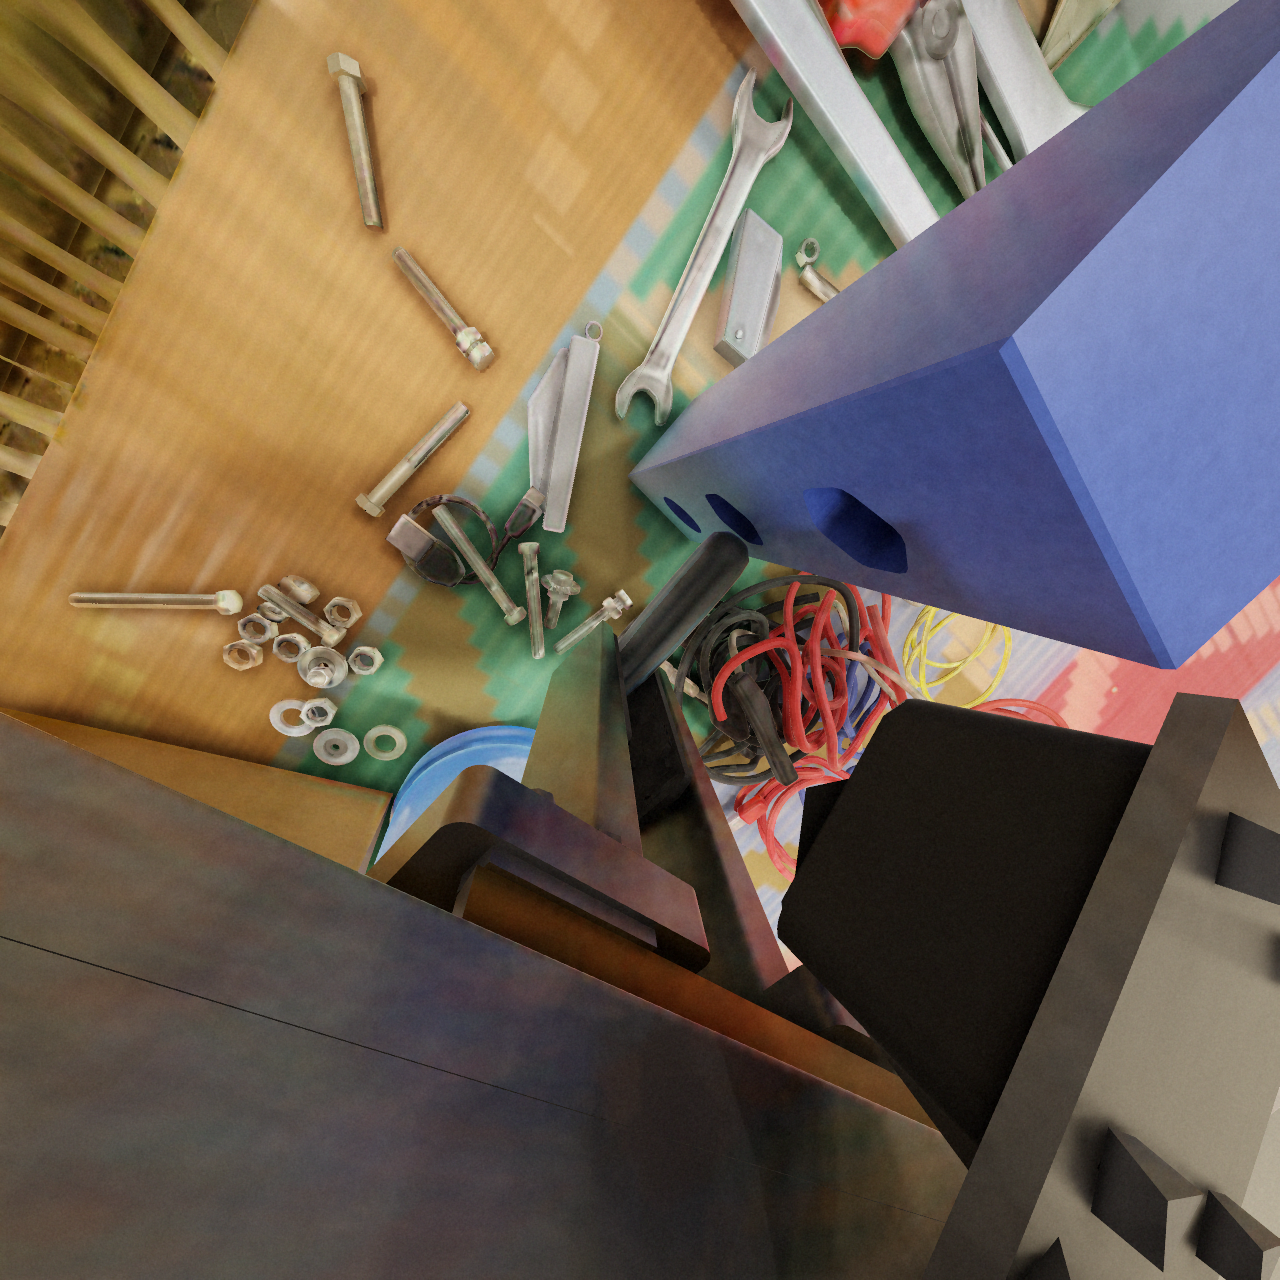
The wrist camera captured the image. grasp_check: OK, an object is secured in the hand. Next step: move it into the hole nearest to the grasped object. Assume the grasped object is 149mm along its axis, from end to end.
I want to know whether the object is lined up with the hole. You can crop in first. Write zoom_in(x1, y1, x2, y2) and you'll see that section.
zoom_in(530, 470, 770, 710)
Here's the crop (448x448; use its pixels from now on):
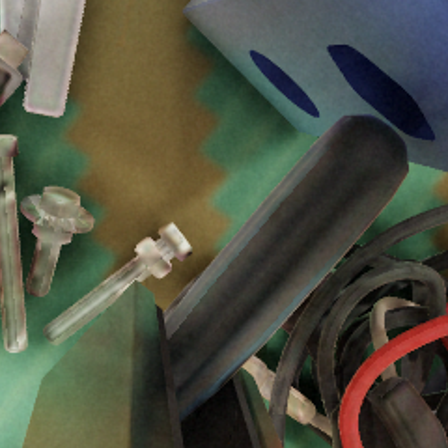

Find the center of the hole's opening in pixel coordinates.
[380, 93]

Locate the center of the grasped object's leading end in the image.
[388, 129]

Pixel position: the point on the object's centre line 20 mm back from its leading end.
[301, 230]

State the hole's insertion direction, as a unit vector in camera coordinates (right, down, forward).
[0.67, -0.73, -0.10]

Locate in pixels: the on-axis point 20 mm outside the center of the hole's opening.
[287, 195]

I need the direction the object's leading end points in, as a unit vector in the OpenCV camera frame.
[0.65, -0.76, -0.06]

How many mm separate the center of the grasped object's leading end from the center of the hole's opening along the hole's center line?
2.3 mm

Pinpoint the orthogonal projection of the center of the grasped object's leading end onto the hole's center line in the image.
[369, 105]

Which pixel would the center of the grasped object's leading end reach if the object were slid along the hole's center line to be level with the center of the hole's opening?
[398, 118]

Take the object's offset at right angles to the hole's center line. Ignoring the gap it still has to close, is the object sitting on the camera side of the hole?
No

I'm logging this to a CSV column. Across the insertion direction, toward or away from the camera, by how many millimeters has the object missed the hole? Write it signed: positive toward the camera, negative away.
-3.8

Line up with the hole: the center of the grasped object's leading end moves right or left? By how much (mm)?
4.5 mm left

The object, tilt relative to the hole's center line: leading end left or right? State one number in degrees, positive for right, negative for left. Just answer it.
-2

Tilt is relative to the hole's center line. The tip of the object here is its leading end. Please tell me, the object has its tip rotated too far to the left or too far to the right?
Too far to the left.

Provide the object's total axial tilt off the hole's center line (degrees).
3
